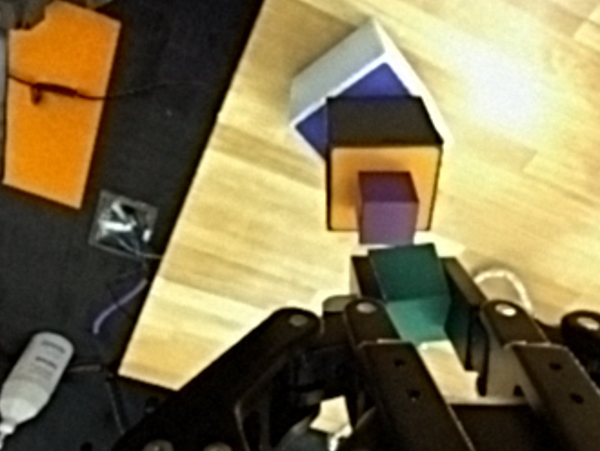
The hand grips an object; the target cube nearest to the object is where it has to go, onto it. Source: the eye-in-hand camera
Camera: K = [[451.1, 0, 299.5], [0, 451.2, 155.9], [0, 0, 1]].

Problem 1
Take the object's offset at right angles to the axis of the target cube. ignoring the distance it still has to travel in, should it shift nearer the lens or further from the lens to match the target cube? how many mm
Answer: further from the lens, 1.8 mm

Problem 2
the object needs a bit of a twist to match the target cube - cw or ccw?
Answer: cw

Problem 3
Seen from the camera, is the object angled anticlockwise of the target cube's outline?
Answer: Yes

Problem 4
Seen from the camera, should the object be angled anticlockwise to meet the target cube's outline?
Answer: No

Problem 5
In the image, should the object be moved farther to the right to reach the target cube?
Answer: No

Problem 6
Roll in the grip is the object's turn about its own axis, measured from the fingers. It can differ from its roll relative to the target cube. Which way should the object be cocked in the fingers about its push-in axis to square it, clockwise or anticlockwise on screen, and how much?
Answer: clockwise, 10°
